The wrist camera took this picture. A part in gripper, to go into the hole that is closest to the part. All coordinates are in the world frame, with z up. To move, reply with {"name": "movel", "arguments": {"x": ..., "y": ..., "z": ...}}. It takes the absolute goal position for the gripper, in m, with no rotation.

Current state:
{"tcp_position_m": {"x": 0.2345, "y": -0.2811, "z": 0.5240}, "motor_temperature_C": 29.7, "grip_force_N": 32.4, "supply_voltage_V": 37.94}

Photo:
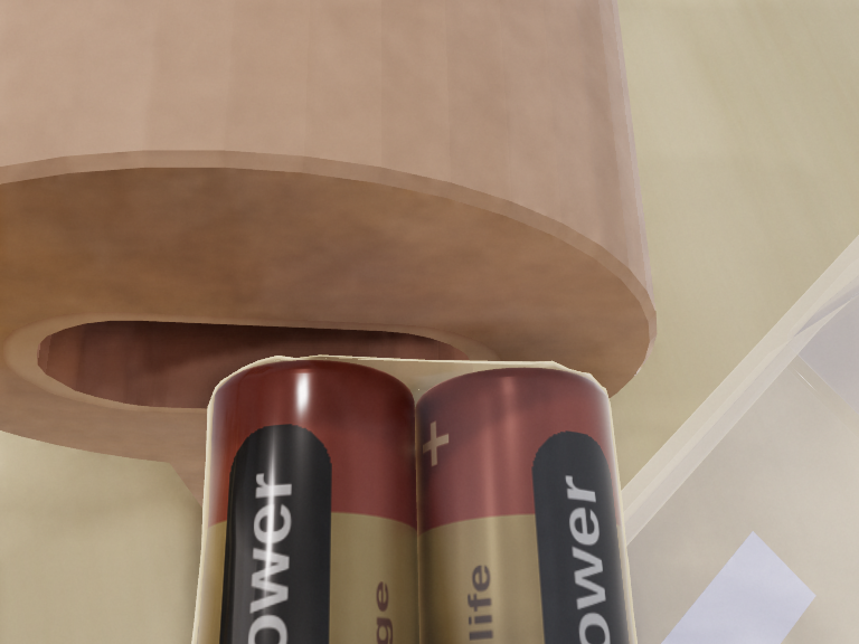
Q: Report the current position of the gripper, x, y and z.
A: {"x": 0.2345, "y": -0.2811, "z": 0.5240}
